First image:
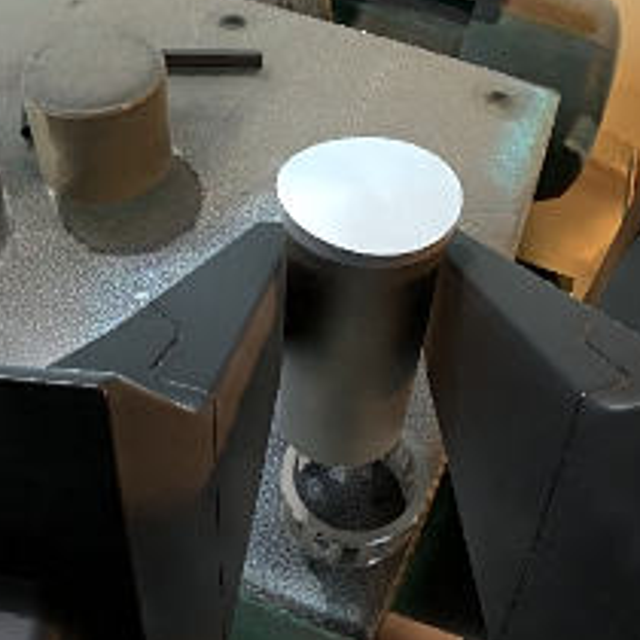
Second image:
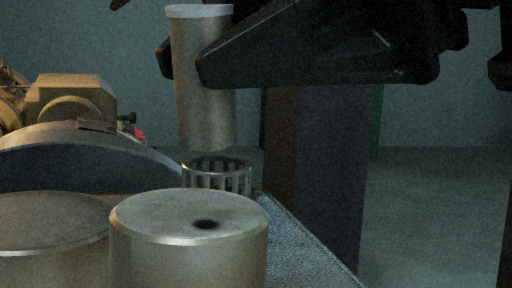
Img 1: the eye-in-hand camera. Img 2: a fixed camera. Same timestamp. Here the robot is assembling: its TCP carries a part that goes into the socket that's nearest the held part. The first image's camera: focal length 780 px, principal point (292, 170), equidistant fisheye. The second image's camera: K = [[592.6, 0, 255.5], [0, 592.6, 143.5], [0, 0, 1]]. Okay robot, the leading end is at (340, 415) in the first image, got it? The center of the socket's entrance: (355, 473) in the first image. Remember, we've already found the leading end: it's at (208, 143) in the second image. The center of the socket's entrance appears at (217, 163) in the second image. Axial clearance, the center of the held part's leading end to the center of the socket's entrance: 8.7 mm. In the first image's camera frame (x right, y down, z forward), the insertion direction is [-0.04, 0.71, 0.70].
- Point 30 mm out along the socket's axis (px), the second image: (220, 79)
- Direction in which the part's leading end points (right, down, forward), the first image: [-0.03, 0.79, 0.61]
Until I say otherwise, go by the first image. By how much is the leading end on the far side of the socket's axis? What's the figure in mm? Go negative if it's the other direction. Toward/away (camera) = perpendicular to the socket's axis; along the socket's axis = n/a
5.4
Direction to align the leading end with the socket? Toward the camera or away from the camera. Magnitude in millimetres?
Toward, 5.4 mm
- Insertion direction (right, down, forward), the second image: [-0.05, 0.98, 0.22]
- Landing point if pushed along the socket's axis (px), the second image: (207, 168)
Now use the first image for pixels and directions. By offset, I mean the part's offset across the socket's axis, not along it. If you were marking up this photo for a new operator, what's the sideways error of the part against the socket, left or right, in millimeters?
Left, 4.5 mm
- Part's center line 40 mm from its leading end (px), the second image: (200, 23)
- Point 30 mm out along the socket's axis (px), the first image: (380, 383)
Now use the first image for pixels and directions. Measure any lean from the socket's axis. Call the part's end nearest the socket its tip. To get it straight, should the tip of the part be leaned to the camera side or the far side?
Lean it 7° to the far side.
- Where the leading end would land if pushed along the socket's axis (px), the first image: (336, 439)
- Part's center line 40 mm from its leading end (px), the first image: (365, 224)
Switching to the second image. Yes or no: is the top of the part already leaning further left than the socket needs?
yes
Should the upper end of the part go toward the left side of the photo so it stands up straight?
No
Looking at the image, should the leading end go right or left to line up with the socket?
Right
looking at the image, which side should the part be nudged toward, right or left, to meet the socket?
right
